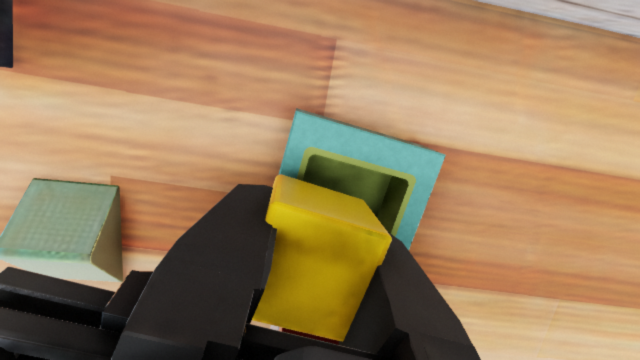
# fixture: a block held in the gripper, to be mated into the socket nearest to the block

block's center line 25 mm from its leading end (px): (312, 269)
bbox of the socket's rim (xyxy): [282, 152, 410, 272]
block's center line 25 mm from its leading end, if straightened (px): (310, 271)
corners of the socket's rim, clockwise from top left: (310, 152), (410, 180), (376, 272), (282, 250)
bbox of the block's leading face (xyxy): [249, 172, 366, 281]

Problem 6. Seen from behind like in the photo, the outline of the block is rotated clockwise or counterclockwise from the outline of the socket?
clockwise
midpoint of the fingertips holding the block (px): (310, 233)
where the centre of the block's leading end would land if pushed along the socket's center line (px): (307, 225)
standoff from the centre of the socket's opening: 3 mm
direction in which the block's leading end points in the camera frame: [-0.09, -0.23, 0.97]

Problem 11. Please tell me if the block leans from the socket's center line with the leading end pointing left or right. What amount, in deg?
left, 1°

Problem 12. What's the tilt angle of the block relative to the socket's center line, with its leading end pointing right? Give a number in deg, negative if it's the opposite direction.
-1
